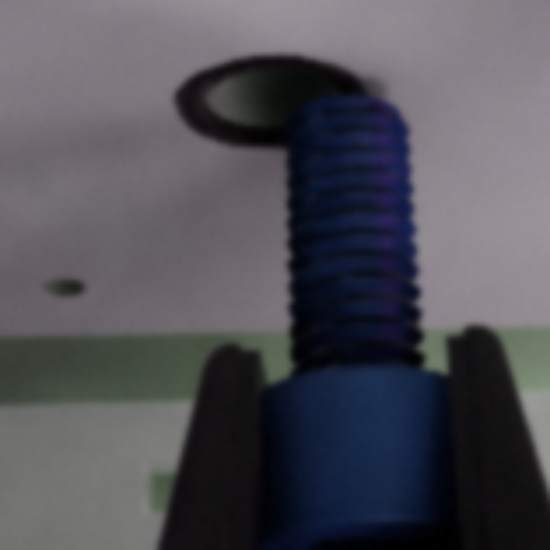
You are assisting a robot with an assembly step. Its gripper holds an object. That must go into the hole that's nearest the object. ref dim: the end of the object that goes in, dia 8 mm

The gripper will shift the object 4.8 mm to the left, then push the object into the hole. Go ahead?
No. Tilt the object's back end 3° toward the viewer, pivoting on its leading end. Then make that move, and guide it straight in.
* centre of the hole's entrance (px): (273, 104)
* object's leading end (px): (347, 122)
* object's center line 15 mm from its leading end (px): (357, 361)
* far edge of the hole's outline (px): (275, 137)
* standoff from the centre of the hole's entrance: 1.8 mm
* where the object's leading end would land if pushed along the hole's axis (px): (345, 97)
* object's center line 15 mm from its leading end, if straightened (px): (359, 356)
